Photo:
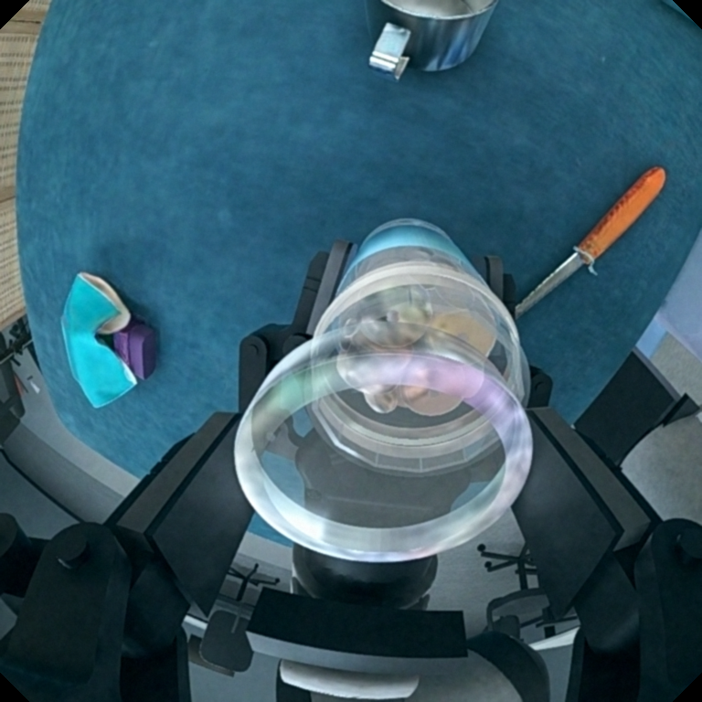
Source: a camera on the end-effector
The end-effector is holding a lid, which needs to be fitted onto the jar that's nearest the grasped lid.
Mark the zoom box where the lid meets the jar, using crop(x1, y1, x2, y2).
crop(100, 200, 520, 620)
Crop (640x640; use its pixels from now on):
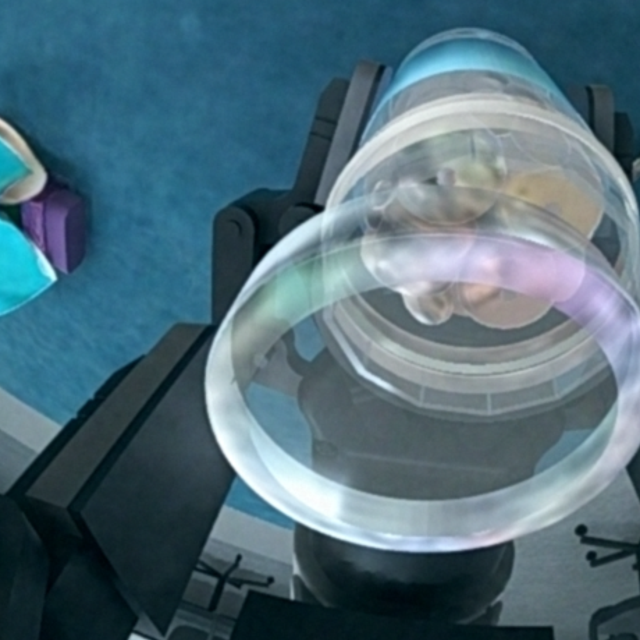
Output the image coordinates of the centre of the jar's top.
[489, 312]
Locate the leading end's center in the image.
[432, 383]
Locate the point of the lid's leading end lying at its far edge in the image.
[434, 500]
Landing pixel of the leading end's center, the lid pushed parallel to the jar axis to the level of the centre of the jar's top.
[437, 328]
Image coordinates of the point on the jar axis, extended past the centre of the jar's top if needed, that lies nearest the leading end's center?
[491, 367]
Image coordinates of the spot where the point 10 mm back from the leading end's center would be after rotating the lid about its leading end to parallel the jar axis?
[426, 443]
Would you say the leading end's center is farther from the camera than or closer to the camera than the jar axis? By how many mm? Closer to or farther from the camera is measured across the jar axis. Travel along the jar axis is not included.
3.2 mm farther
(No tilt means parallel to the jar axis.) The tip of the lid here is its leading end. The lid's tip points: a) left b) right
a
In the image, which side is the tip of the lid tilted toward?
Left
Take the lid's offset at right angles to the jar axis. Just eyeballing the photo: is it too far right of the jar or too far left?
It's too far left.
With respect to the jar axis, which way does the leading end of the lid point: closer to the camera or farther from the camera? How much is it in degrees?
7 deg farther
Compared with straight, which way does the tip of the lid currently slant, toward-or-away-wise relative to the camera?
Away from the camera
